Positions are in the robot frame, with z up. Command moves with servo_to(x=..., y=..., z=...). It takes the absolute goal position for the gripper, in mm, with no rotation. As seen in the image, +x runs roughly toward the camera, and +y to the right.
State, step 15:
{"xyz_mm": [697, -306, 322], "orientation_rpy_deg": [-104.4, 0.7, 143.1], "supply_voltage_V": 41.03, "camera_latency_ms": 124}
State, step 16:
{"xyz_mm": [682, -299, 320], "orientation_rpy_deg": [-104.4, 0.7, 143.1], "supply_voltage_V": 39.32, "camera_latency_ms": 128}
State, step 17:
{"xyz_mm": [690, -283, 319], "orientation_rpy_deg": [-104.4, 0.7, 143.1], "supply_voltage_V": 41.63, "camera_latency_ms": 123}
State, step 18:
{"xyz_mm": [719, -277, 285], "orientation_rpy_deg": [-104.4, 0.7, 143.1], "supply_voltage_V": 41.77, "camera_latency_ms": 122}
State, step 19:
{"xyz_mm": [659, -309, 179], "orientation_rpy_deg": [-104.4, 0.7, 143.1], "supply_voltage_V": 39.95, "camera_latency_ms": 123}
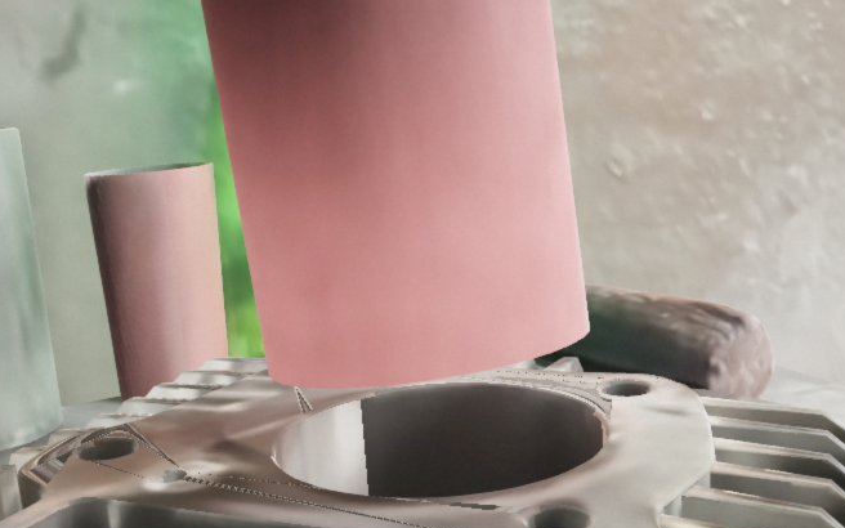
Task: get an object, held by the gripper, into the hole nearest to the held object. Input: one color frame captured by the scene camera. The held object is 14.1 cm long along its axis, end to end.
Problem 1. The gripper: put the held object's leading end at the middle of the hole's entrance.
servo_to(x=660, y=-308, z=167)
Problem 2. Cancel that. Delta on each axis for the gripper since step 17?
[-31, -26, -140]
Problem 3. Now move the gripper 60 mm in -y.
servo_to(x=659, y=-369, z=179)
